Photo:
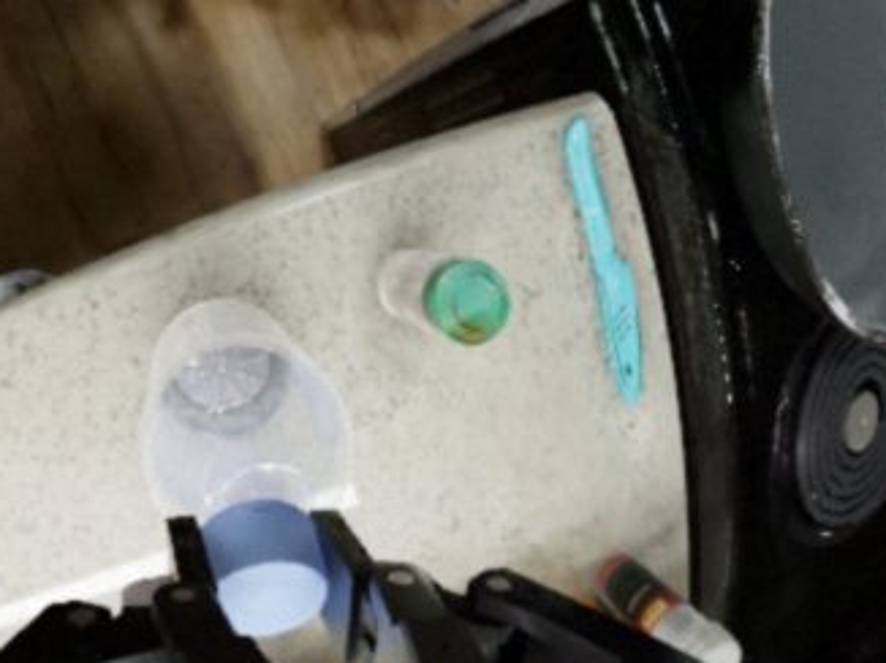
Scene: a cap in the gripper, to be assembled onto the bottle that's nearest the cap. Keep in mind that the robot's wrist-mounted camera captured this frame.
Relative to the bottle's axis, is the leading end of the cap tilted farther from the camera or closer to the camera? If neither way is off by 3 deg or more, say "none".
Closer
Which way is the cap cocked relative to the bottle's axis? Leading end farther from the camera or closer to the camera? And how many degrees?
Closer, 24 deg
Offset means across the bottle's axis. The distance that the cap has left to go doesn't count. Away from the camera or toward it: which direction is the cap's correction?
Away from the camera.
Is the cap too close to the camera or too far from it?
Too close
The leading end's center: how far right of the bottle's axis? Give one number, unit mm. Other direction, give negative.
-4.6
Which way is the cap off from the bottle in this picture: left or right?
left
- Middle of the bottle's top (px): (271, 535)
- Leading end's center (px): (254, 541)
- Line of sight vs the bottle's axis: 26 deg
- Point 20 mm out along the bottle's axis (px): (281, 570)
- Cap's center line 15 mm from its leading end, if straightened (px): (260, 570)
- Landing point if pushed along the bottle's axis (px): (249, 517)
